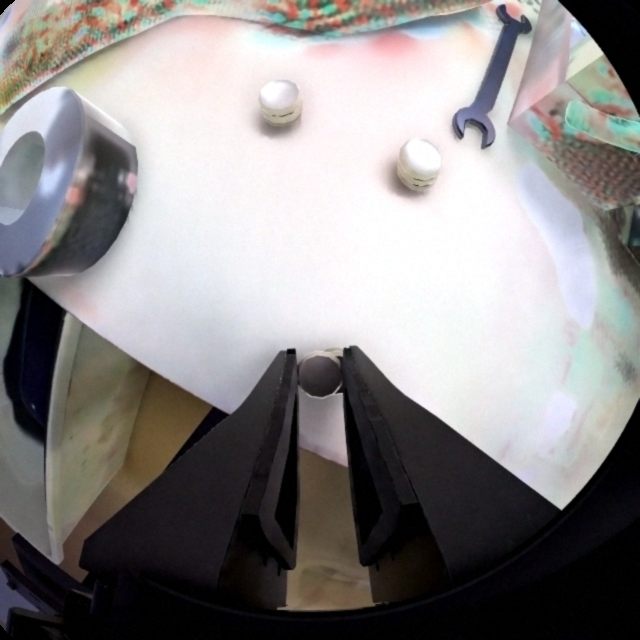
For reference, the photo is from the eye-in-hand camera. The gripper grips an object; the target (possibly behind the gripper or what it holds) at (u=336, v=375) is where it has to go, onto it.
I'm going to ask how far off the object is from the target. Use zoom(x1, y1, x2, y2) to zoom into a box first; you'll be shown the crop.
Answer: zoom(260, 270, 410, 420)
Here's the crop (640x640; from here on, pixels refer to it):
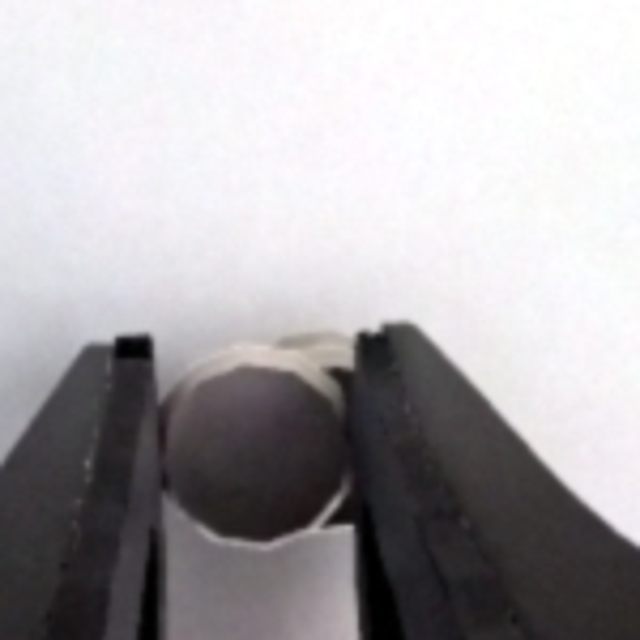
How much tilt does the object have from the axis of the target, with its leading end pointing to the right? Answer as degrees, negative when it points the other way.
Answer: -1
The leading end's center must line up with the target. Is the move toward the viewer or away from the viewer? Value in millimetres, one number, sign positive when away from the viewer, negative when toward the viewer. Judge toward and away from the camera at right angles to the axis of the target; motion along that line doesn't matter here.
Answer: 2.5
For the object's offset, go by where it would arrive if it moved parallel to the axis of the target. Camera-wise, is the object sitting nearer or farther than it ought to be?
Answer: nearer
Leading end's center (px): [254, 441]
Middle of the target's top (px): [328, 449]
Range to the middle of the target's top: 10.9 cm
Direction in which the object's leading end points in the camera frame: [-0.02, -0.07, 1.00]
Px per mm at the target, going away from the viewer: 11.4
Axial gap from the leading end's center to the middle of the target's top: 3.0 mm
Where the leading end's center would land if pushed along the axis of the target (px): [254, 430]
